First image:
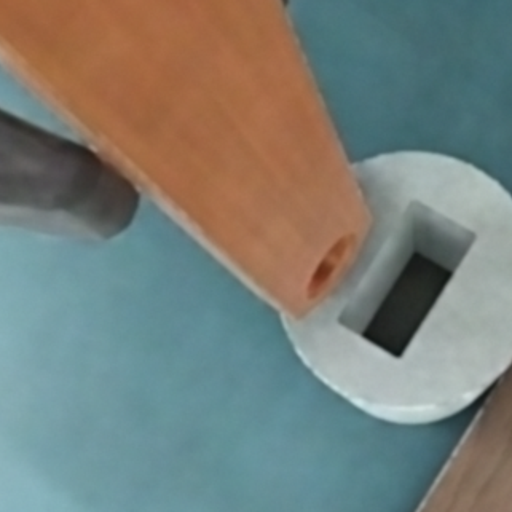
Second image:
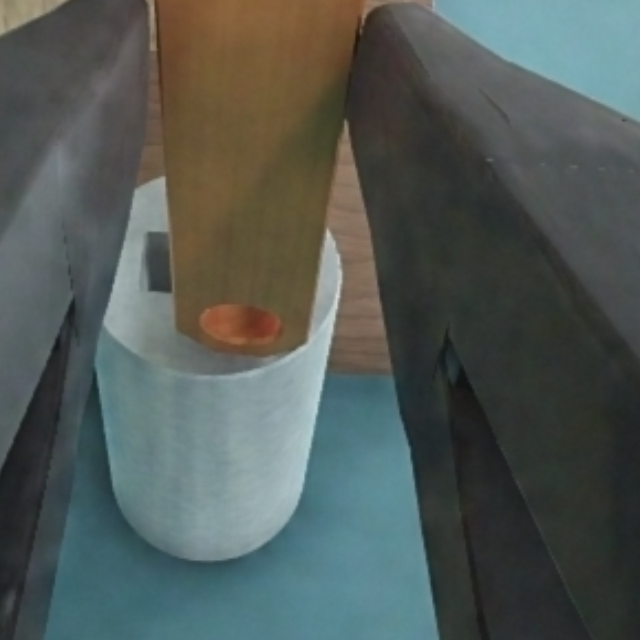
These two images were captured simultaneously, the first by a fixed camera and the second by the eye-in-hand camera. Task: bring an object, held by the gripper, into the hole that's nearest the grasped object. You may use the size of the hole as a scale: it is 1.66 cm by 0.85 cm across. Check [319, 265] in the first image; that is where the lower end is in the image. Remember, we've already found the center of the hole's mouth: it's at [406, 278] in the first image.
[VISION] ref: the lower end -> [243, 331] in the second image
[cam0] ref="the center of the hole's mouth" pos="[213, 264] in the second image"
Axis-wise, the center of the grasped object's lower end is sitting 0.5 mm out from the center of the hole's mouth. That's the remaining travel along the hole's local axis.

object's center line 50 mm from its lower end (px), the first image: [192, 86]
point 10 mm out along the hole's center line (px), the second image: [214, 209]
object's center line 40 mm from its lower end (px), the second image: [255, 92]
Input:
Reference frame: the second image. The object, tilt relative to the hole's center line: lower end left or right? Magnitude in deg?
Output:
right, 1°
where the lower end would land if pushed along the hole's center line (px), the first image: [320, 266]
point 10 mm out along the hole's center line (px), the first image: [404, 262]
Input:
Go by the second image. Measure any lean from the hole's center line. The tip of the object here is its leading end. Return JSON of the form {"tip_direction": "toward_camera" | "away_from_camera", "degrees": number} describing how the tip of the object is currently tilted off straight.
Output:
{"tip_direction": "away_from_camera", "degrees": 5}
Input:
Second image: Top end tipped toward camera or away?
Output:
toward
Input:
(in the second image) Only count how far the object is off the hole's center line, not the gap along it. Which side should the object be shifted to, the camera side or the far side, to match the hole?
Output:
The far side, 9.2 mm.
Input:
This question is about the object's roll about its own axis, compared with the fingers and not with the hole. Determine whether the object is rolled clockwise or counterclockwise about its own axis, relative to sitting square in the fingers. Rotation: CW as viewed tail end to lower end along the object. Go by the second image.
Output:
clockwise
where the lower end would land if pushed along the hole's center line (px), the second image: [243, 333]
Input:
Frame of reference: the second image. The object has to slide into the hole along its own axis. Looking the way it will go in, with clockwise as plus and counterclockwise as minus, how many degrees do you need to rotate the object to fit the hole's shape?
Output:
-4°
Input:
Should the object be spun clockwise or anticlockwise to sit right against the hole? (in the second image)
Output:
anticlockwise
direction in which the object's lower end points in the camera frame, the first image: [0.25, 0.13, 0.96]
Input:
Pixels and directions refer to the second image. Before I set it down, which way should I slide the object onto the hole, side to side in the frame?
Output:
Left
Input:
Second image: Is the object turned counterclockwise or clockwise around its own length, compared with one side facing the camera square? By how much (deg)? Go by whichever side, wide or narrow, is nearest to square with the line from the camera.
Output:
clockwise, 4°
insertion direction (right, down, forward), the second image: [-0.04, 0.63, 0.77]
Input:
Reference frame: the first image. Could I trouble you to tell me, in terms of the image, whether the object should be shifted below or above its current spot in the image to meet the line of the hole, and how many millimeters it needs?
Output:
Below, 1.8 mm
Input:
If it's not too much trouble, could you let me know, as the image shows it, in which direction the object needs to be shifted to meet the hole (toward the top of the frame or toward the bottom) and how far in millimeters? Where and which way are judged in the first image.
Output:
Toward the bottom of the frame, 1.8 mm
